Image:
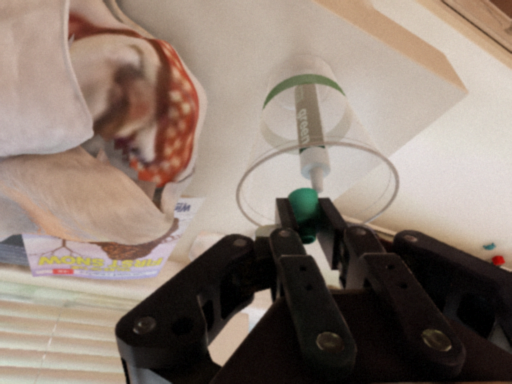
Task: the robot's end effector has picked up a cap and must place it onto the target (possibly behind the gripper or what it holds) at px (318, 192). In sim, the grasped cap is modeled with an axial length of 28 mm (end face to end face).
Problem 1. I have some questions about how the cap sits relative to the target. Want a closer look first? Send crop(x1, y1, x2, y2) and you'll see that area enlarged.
crop(250, 160, 350, 260)
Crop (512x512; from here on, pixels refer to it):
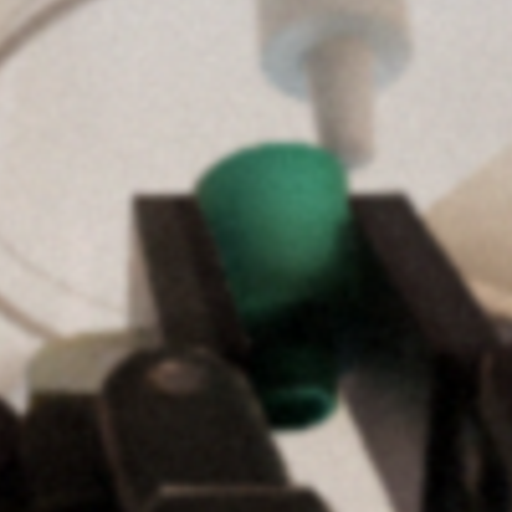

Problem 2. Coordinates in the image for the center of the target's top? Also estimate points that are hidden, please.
(350, 167)

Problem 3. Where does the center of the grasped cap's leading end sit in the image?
(267, 186)

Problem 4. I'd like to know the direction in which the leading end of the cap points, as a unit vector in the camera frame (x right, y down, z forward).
[0.01, -0.81, 0.59]

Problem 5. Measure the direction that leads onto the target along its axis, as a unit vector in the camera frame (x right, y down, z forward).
[0.01, -0.81, 0.59]

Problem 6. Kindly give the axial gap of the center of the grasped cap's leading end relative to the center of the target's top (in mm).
2.9 mm

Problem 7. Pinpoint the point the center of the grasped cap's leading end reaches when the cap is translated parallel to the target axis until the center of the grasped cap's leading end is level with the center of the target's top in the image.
(265, 164)

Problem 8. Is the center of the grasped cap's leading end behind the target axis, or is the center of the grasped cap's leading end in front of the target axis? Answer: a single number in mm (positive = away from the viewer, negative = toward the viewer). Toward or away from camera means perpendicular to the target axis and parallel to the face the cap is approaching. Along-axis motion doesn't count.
-2.3

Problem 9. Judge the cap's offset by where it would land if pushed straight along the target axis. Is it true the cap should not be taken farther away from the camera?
No

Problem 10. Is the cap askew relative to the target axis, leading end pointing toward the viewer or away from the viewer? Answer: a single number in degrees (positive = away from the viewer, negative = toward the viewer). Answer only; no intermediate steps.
0
